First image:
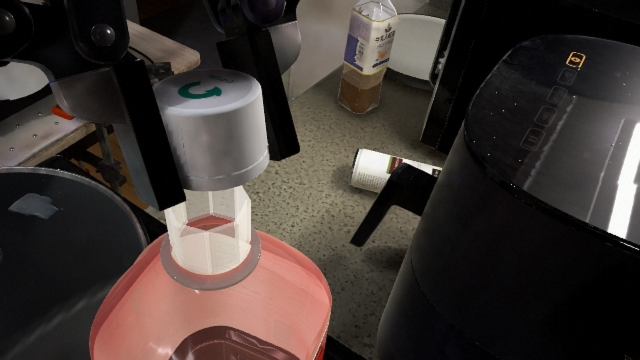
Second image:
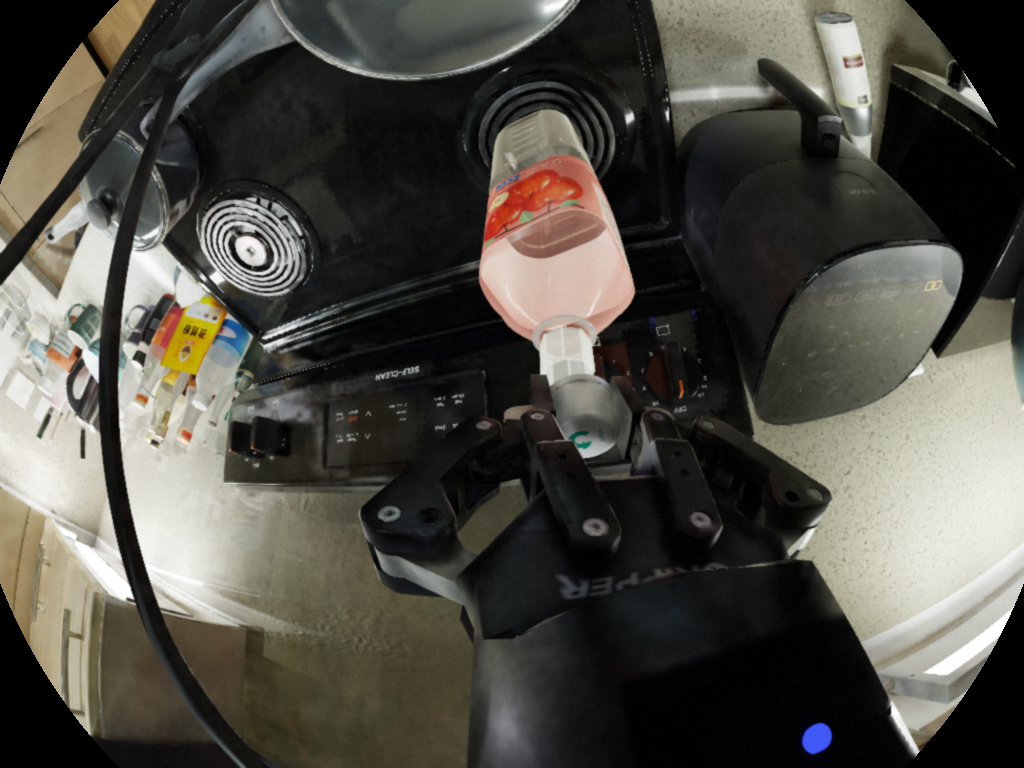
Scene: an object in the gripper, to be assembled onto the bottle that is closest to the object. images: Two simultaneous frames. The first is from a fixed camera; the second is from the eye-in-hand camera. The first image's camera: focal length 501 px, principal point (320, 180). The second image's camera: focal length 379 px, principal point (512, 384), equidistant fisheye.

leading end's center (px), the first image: (215, 161)
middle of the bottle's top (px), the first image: (207, 201)
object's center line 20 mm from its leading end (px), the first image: (205, 98)
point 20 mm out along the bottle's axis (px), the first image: (203, 152)
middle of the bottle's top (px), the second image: (567, 374)
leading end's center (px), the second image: (578, 398)
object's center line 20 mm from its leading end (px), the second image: (584, 432)
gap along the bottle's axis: 13.8 mm
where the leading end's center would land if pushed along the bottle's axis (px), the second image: (576, 373)
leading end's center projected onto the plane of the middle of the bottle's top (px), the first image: (217, 193)
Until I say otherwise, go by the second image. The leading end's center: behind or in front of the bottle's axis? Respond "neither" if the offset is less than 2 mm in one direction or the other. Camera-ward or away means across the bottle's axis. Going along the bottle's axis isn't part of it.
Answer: neither
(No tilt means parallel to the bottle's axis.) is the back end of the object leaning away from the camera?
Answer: no
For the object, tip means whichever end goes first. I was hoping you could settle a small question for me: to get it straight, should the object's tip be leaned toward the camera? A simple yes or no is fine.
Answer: Yes
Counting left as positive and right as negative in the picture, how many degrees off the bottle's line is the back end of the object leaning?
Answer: -3°
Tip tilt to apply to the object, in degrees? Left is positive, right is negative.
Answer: -3°
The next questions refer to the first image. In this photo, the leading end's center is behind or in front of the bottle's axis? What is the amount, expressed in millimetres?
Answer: behind, 2.9 mm
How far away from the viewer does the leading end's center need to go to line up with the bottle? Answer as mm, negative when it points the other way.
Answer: -2.9
